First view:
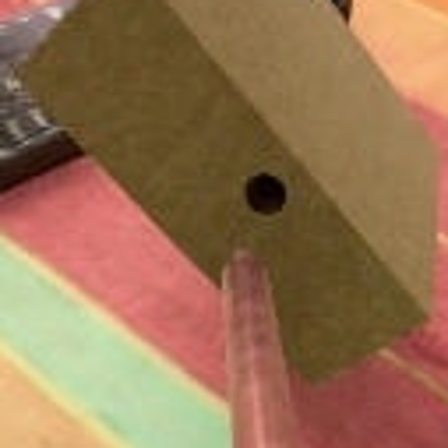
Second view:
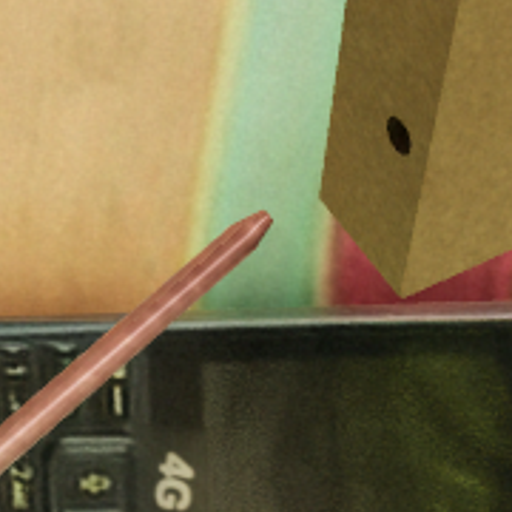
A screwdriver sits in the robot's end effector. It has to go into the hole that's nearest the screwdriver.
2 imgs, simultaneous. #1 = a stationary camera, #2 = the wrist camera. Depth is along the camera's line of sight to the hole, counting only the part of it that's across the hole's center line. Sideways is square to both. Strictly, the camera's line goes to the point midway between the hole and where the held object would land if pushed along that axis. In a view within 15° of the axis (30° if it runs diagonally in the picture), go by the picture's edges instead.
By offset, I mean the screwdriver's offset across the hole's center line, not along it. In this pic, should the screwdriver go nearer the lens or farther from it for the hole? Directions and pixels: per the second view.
Farther

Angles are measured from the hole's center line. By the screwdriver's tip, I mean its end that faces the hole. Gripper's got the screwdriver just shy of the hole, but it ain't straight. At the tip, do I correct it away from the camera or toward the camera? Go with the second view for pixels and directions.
Toward

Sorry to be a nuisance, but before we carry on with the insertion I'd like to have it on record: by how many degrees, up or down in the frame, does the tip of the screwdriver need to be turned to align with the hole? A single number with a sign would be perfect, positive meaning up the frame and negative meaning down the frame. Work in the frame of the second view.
-17°

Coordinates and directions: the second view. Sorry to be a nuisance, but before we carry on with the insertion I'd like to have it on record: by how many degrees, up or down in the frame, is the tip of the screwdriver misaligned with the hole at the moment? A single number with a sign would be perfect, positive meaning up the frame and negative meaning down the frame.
+17°

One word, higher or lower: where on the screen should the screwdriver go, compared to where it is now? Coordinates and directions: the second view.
higher

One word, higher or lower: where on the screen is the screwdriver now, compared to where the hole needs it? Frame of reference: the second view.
lower
